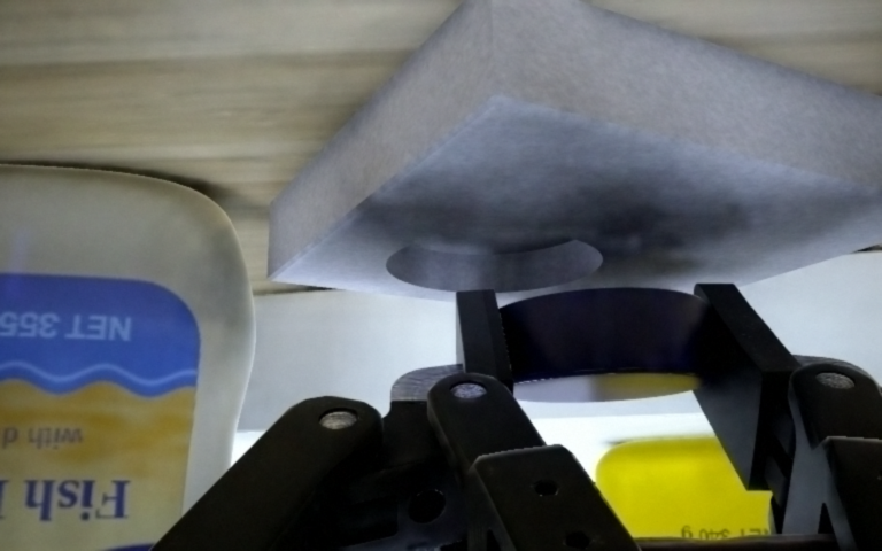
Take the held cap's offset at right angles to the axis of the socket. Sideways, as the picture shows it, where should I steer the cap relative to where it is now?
Further left
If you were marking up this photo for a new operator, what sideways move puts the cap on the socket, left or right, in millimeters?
Left, 18.7 mm
